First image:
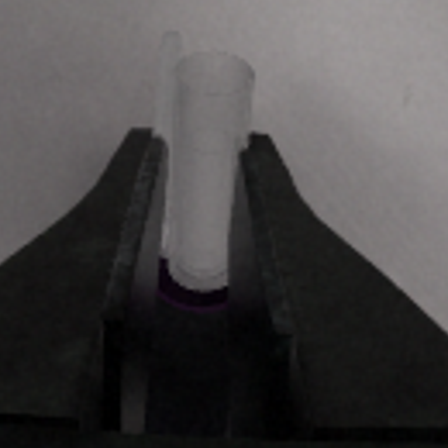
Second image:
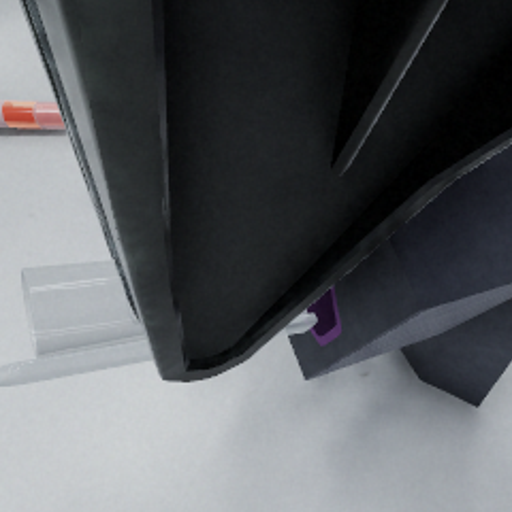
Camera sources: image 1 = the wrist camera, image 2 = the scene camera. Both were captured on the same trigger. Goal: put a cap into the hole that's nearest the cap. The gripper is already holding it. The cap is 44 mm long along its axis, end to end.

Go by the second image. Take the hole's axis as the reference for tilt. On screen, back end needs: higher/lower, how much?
Lower, 4°

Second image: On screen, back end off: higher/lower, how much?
Higher, 4°

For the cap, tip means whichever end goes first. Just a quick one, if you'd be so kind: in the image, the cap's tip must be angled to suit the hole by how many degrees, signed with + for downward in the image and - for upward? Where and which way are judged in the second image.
-4°

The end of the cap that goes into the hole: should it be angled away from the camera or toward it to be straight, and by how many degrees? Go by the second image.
Toward the camera, 3°
